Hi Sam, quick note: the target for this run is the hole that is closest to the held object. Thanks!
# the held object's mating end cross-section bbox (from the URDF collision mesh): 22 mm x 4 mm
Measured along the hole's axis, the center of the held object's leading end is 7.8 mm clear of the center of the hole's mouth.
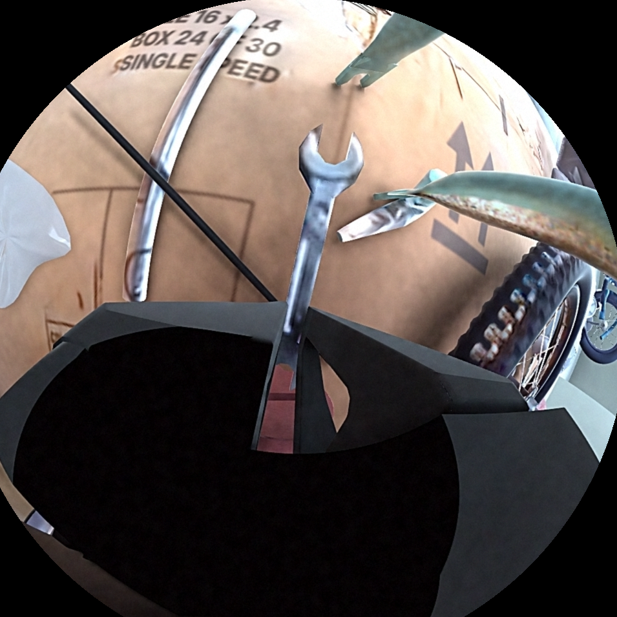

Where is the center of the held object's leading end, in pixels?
[278, 387]
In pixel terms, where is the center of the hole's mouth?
[277, 396]
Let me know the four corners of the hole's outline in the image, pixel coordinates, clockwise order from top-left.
[252, 392], [298, 393], [302, 400], [254, 400]
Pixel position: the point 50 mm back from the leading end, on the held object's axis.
[302, 284]
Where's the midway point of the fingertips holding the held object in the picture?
[293, 319]
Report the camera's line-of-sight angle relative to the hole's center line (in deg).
54.2°
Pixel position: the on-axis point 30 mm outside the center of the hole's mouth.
[288, 342]
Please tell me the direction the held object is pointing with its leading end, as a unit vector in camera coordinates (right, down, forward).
[-0.21, 0.89, 0.41]
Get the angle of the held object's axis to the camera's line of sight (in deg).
50.9°
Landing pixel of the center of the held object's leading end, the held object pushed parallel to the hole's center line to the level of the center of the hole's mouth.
[276, 400]
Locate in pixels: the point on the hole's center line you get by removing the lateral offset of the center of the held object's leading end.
[279, 384]
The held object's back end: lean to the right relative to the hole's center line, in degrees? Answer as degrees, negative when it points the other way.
+1.3
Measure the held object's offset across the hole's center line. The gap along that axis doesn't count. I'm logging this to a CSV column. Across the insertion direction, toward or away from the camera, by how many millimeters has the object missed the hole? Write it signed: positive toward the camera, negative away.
3.4
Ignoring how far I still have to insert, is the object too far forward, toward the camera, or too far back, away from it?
It's too far forward.
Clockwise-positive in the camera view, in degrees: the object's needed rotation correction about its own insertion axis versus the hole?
-12.8°
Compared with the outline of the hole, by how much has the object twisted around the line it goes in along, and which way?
Clockwise, 12.8°.
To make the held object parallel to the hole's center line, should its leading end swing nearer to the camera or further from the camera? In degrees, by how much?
Nearer, 5.5°
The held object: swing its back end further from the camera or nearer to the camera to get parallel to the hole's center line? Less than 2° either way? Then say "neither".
Further
